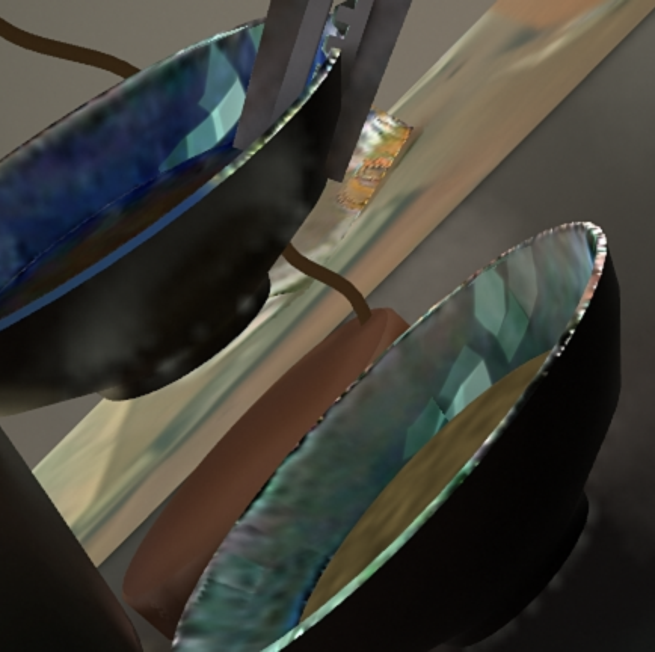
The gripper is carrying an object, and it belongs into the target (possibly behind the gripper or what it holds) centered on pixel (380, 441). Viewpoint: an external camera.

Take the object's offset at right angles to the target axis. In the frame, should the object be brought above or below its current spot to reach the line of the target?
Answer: Above

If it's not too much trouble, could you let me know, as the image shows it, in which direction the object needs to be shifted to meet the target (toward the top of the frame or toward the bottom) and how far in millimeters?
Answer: Toward the top of the frame, 7.5 mm

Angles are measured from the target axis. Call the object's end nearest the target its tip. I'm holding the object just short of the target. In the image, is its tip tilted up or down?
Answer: Down

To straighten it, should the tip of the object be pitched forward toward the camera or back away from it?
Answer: The tip should be pitched forward toward the camera.

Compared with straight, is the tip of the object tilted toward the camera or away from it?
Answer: The tip is tilted 13° away from the camera.

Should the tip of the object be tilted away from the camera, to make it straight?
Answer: No

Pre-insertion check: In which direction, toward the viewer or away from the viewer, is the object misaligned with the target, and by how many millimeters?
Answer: Away from the viewer, 13.4 mm
